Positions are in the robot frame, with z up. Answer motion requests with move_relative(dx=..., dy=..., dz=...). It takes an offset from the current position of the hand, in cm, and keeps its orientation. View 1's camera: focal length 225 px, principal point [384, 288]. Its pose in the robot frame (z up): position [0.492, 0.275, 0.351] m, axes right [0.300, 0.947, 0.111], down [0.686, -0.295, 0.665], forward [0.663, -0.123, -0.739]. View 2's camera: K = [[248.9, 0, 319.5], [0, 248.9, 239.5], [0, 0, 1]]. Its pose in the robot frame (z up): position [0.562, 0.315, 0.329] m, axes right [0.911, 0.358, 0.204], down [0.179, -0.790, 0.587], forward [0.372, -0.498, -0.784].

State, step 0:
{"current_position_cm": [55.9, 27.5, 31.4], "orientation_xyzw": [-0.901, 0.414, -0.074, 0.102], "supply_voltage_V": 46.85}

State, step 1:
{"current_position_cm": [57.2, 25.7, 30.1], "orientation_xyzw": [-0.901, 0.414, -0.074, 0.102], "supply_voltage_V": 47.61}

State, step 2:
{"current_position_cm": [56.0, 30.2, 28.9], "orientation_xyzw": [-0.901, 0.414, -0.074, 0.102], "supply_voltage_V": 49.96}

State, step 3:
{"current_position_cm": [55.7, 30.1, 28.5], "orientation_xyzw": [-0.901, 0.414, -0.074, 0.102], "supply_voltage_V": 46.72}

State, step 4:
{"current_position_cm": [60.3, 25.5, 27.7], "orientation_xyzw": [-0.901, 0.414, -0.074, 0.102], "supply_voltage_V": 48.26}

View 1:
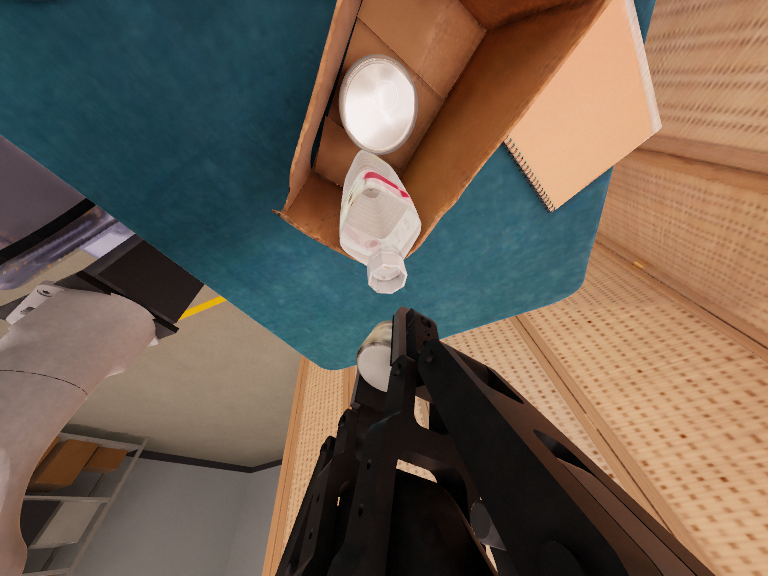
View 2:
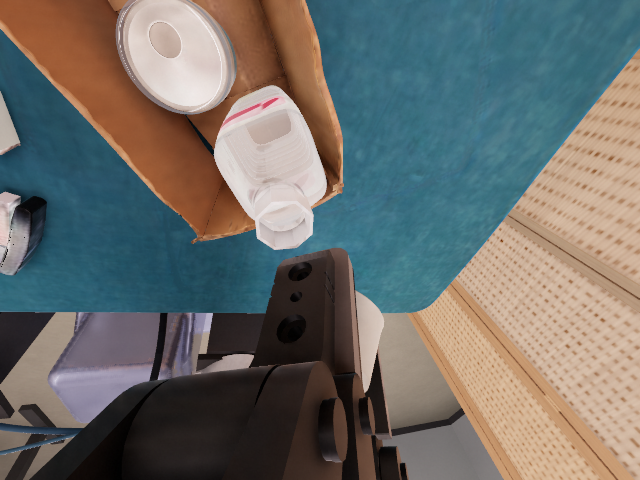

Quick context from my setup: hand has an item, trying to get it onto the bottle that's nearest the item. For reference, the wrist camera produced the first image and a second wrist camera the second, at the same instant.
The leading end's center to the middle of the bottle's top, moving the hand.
move_relative(dx=-1.6, dy=0.5, dz=-3.9)
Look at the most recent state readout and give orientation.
[-0.901, 0.414, -0.074, 0.102]
